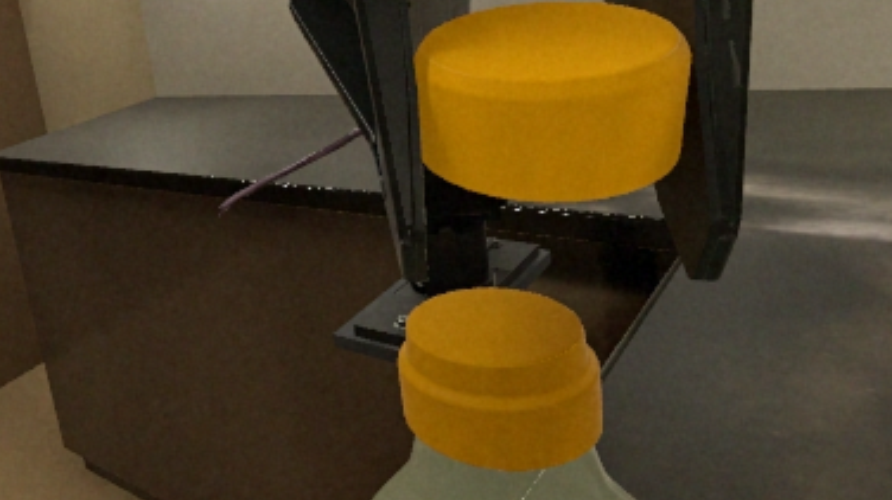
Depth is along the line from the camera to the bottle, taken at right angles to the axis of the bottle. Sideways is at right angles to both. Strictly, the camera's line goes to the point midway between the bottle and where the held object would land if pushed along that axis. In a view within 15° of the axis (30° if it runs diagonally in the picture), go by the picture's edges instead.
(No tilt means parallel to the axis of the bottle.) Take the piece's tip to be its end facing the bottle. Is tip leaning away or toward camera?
away
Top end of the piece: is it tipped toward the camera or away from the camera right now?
toward
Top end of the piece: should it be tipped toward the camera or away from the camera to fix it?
away
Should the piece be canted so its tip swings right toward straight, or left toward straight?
Right
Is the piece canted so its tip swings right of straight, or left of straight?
Left
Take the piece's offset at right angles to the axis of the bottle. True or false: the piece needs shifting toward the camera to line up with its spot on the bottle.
False
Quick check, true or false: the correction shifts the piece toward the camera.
False
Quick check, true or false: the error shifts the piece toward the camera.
True
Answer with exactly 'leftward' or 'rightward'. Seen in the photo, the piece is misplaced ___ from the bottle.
rightward
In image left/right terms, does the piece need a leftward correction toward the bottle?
Yes
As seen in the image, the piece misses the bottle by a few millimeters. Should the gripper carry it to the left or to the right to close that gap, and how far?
To the left, 8.9 mm
